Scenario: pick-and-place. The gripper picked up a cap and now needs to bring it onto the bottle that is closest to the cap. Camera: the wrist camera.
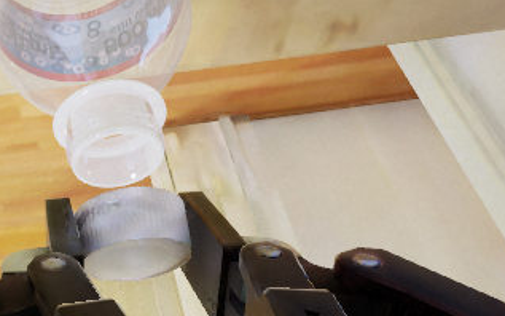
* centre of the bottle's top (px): [117, 161]
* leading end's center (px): [128, 213]
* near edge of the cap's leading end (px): [122, 186]
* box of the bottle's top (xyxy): [71, 130, 164, 187]
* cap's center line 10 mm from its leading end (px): [133, 246]
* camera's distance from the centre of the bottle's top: 16.2 cm
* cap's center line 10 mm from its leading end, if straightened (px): [134, 244]
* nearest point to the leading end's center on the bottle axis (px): [123, 189]
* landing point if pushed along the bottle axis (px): [122, 185]

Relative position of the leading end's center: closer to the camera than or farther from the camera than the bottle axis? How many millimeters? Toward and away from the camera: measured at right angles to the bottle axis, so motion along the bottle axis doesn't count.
12 mm farther

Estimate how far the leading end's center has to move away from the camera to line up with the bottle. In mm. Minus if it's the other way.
-12

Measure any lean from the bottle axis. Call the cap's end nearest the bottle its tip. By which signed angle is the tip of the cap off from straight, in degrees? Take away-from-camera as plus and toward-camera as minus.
-5°

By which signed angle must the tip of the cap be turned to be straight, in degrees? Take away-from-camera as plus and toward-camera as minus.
+5°

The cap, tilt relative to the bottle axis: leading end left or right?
right
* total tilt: 5°
